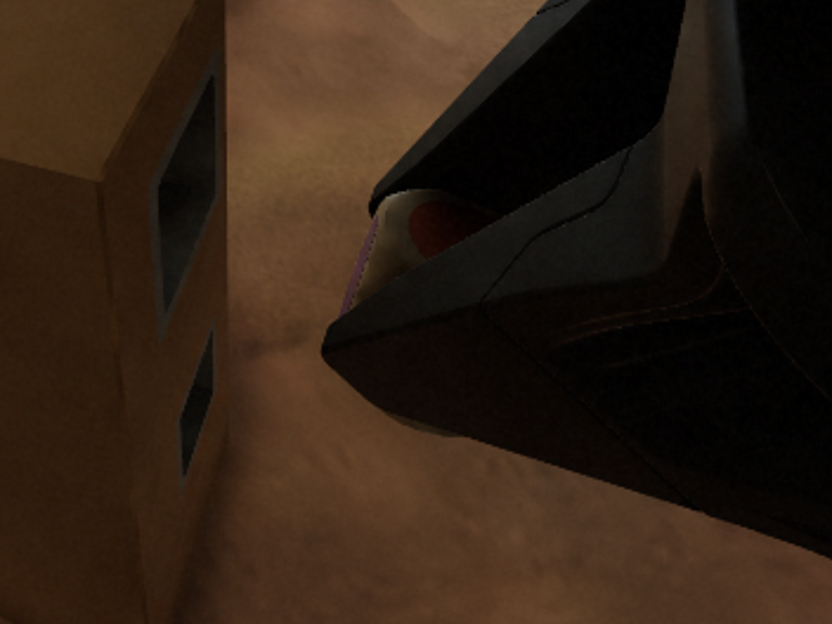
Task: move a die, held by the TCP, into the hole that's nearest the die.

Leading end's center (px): (357, 271)
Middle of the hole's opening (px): (190, 190)
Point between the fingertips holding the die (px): (374, 309)
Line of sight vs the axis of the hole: 77°
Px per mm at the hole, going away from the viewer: 1.6
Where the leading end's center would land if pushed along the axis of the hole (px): (161, 221)
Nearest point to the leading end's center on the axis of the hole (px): (369, 233)

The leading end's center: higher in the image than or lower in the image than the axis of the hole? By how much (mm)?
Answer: Lower, 5.2 mm

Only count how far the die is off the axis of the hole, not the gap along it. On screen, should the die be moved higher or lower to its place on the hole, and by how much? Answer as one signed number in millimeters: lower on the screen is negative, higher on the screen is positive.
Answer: +5.2 mm

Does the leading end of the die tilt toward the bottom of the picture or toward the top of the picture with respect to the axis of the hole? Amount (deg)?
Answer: Up, 10°

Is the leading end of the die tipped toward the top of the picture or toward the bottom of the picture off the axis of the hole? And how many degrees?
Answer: Up, 10°

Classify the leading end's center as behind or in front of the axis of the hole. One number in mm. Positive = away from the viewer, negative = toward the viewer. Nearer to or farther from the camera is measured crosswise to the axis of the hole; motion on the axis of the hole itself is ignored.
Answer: -12.5

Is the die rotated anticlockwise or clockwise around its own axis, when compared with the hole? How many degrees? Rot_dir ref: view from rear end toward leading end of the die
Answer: Clockwise, 10°

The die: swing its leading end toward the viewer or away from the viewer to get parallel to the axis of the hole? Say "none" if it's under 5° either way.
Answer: Away

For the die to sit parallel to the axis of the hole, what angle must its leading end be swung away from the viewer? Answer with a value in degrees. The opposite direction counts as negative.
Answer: +7
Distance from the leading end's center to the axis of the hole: 13.6 mm
